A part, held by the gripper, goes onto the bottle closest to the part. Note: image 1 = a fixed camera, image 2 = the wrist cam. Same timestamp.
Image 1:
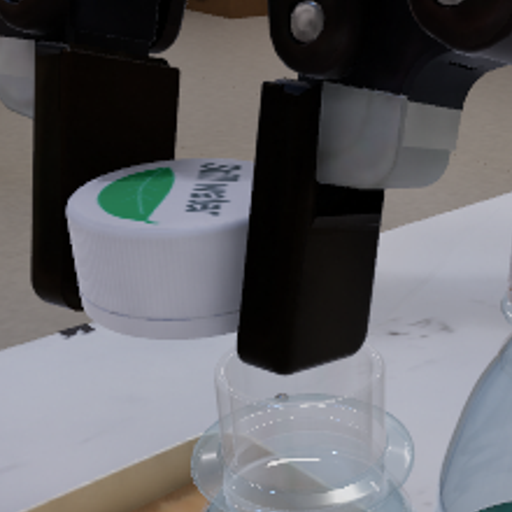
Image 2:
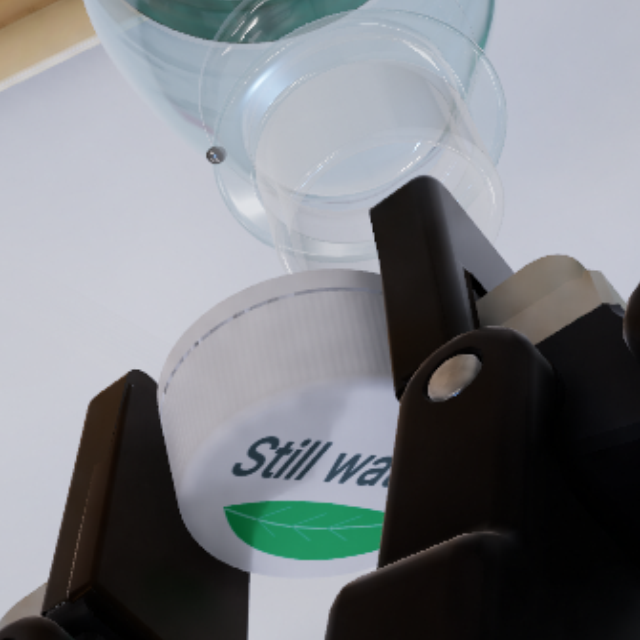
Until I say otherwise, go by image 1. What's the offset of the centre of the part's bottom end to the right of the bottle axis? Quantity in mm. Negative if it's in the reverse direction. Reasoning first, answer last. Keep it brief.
Leading end at (200, 289), bottle at (300, 364)
Gap along the axis ≈ 9.6 mm
Pushed straight on, it lands at (206, 346)
Its miss has a component of 92.8 px left
Scale that way ≈ 6.74 px/mm
Offset = 92.8 / 6.74 = 13.8 mm
=> -13.8
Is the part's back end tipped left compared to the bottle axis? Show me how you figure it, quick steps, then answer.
Leading end at (200, 289)
10 mm back along its center line: (190, 225)
If it were straight, that would be at (193, 225)
The difference has a component of 3.1 px left
At about 7.23 px/mm, that's 3.1 / 7.23 = 0.4 mm
Its back end leans asin(0.4 / 10) = 2° that way, so its leading end points right
=> yes
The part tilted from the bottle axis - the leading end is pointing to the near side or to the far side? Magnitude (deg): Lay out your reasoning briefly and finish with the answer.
If it were straight, the part would be seen about 66° from end-on
It's seen about 66° from end-on
Its back end leans 66 - 66 = 0°
=> 0°
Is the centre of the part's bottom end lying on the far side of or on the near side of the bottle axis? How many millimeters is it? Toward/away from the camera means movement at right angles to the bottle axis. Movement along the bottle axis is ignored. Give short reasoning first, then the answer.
Image 1: leading end at (200, 289), bottle at (300, 364)
Image 2: leading end at (308, 379), bottle at (391, 228)
Let g be the gap along the axis, d the offset away from image 1's camera, and s the offset to the right in image 1
s ≈ -13.8 mm
In image 1 it looks 11.9 mm out along the axis: 0.88 g + 0.47 d + 0.03 s = 11.9
In image 2 it looks -14.0 mm across the axis (right is positive): -0.86 d + 0.51 s = -14.0
Solving: g = 9.7 mm, d = 8.1 mm
=> 8.1 mm to the far side
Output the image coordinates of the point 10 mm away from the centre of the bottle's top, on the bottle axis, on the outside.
(297, 303)
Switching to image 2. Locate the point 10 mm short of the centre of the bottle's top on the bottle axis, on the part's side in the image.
(413, 288)
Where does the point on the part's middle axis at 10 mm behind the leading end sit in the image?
(326, 449)
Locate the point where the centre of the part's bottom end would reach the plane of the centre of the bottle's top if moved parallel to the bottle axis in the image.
(293, 320)
